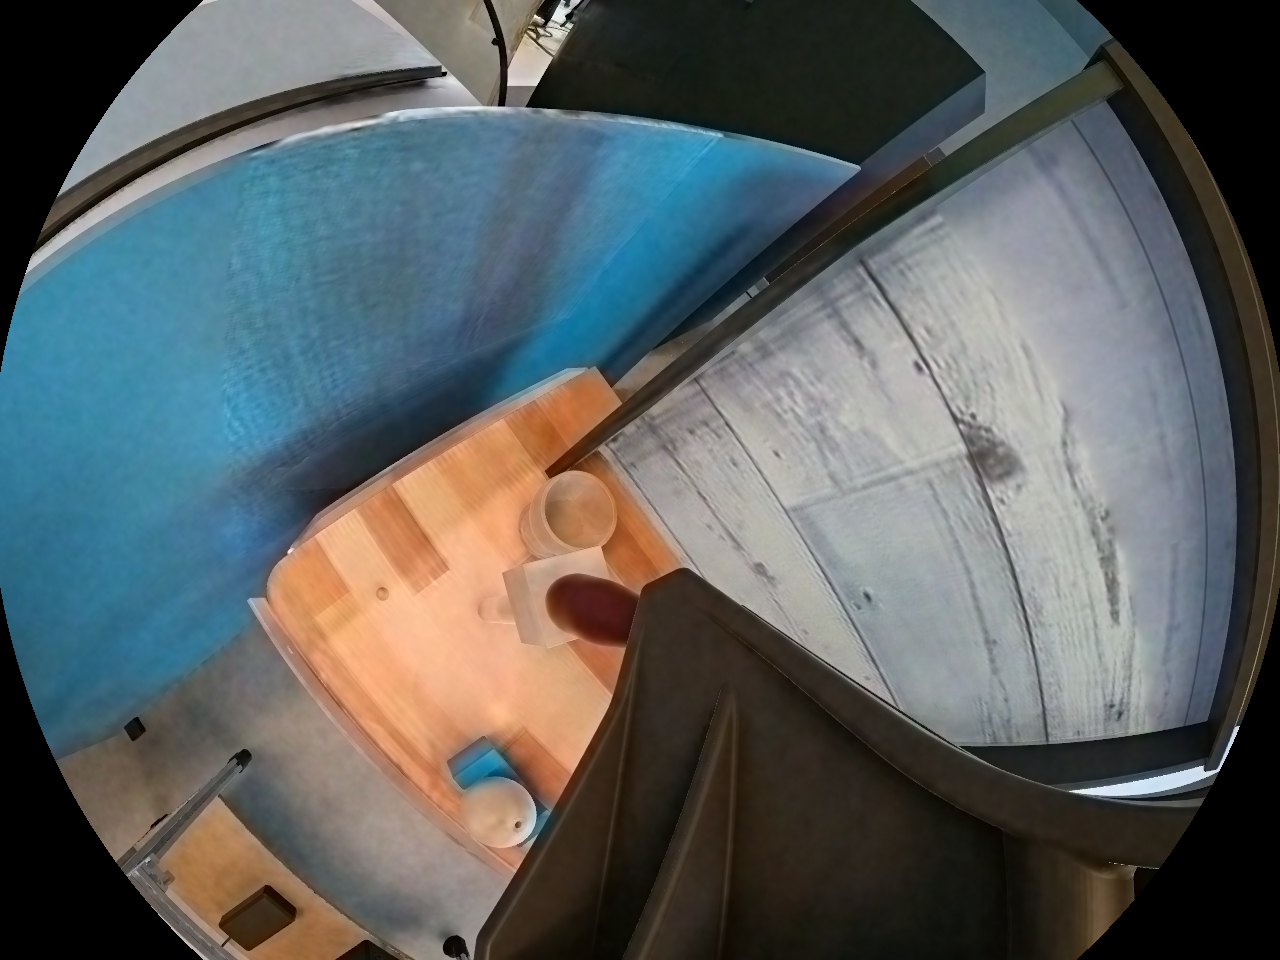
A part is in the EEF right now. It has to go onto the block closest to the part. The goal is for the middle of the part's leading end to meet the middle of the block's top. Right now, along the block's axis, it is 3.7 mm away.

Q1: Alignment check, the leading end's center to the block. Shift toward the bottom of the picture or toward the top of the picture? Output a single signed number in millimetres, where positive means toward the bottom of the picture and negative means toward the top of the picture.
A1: -1

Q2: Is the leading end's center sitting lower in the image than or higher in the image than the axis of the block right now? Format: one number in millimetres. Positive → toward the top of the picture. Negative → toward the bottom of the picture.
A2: -1

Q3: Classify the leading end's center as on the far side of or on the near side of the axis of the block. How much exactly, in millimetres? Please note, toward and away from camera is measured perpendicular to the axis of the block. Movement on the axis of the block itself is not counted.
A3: 4 mm to the near side

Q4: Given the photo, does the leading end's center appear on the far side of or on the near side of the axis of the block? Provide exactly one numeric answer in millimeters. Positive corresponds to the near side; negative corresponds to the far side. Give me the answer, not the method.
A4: 4

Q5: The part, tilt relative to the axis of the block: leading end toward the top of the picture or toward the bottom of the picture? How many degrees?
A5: 12 deg up

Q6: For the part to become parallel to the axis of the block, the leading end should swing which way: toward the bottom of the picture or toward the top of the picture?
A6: Down

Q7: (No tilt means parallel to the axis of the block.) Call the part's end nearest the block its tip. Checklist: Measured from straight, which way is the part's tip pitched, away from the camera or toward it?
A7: The tip is pitched 4° toward the camera.

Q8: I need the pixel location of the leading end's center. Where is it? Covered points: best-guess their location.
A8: [567, 600]

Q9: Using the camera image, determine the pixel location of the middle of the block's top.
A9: [575, 594]

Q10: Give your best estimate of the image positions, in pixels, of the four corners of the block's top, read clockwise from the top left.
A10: [522, 563], [601, 544], [623, 622], [546, 649]

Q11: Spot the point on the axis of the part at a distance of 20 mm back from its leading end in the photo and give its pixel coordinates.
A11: [599, 611]

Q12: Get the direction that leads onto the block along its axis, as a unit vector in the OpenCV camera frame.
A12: [-0.51, 0.28, 0.82]

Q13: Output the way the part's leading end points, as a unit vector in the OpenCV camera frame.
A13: [-0.58, 0.08, 0.81]

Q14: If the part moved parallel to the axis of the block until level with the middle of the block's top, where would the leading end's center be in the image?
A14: [562, 601]
